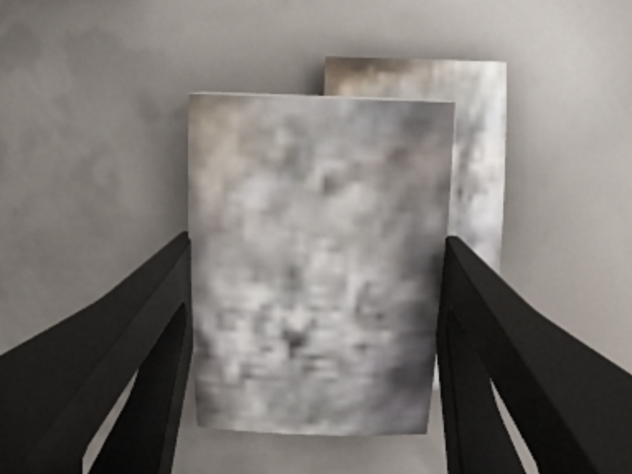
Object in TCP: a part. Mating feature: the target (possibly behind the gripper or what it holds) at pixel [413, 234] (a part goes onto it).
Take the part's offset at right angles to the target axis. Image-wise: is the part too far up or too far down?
Too far down
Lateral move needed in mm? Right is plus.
21.9 mm
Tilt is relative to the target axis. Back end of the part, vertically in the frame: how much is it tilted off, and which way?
5°, down
